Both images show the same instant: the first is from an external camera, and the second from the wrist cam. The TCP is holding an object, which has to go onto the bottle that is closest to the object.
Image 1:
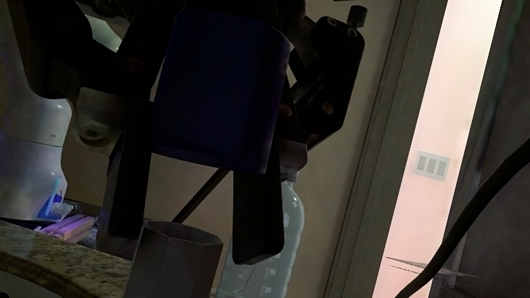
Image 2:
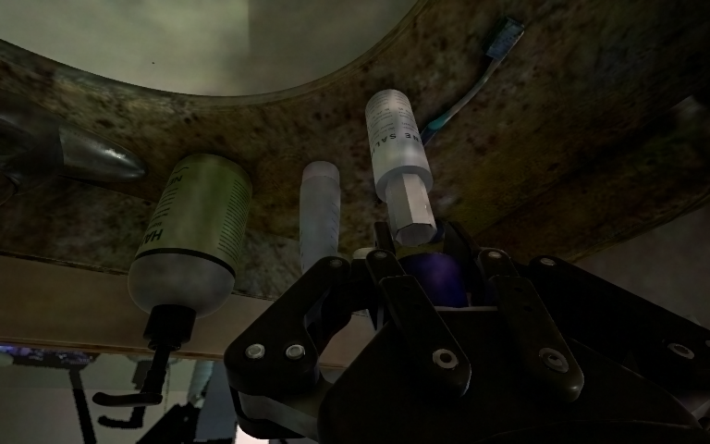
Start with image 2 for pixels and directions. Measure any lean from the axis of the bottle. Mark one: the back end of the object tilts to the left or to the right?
left
